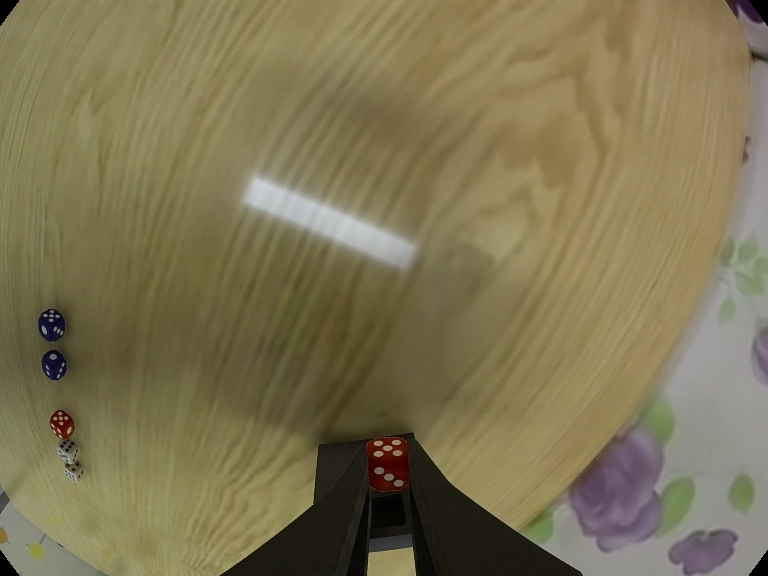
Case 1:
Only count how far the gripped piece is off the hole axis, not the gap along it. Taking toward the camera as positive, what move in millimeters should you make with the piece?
2.5 mm

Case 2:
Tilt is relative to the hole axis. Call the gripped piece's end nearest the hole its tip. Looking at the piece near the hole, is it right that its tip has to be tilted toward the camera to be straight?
No

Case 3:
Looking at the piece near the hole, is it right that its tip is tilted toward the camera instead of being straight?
Yes

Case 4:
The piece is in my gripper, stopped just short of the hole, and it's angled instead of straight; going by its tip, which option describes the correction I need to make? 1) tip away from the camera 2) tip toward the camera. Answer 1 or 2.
1

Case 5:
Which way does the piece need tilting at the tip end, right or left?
Right

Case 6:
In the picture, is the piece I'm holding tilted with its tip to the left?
Yes

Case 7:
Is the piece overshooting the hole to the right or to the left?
right
